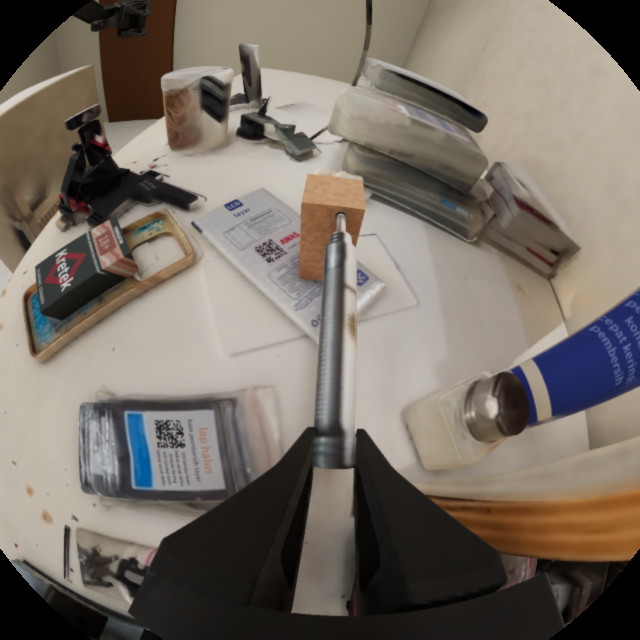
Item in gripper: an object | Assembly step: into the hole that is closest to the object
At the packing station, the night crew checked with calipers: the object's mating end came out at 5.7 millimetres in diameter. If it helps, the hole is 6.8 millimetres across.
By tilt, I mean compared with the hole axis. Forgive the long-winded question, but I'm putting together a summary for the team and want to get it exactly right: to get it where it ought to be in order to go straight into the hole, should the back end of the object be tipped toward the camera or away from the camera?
Toward
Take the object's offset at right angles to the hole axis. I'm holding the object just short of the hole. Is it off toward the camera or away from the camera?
It's off toward the camera.
